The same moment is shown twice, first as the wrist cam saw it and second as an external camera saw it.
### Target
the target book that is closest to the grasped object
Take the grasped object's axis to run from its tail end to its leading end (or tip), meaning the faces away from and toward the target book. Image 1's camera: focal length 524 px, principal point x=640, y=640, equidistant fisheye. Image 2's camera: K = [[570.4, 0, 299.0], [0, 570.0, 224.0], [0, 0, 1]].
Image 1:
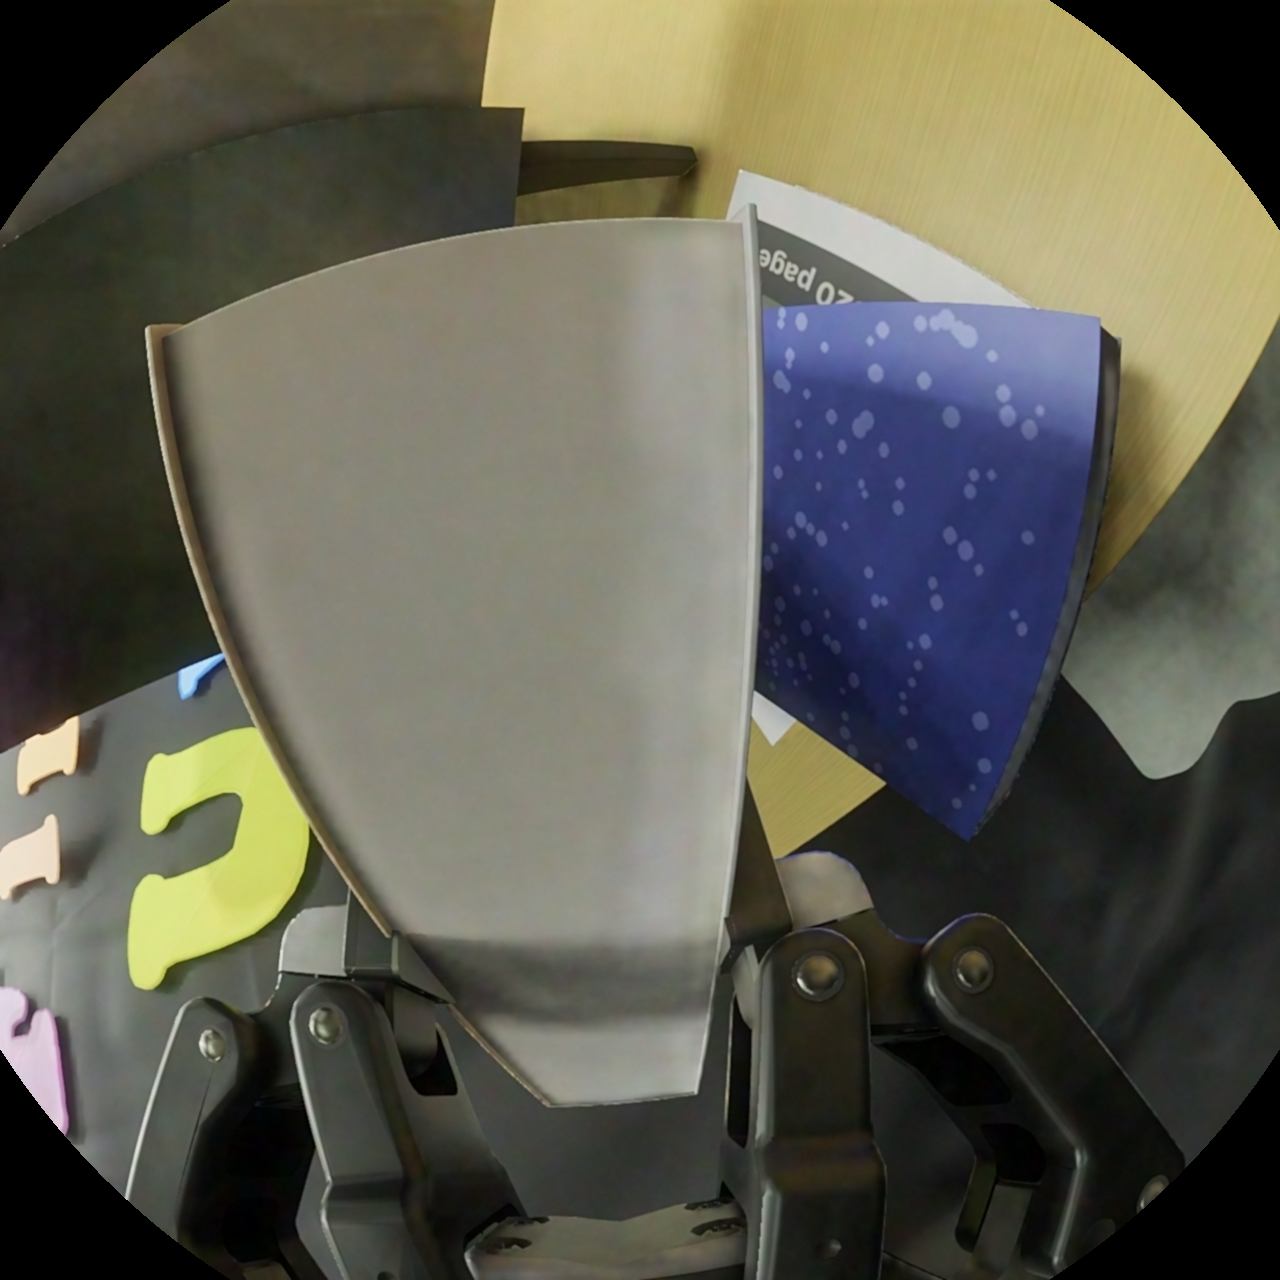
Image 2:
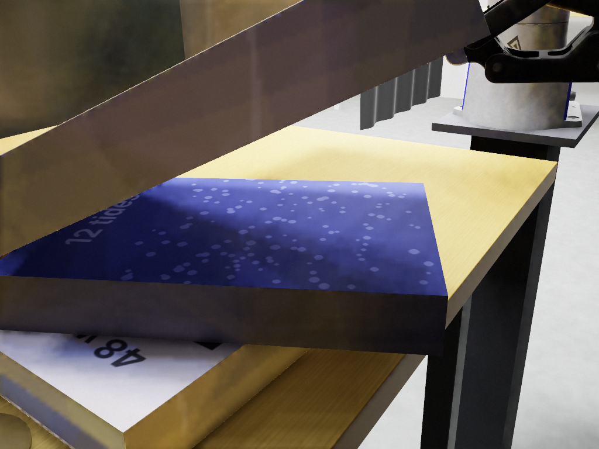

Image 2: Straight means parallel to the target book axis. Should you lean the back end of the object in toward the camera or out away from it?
toward

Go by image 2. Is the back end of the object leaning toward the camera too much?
No

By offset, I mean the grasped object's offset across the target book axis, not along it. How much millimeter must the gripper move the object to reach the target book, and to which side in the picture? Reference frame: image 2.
2.4 mm to the left

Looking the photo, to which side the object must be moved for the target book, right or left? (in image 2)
Left

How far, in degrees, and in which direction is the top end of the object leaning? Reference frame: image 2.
23° to the left

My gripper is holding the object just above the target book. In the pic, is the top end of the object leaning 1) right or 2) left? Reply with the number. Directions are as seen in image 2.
2

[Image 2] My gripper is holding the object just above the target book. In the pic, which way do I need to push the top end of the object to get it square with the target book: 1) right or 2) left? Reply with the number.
1

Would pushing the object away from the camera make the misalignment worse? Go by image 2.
No

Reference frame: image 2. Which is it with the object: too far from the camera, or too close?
Too close to the camera, 15.0 mm.
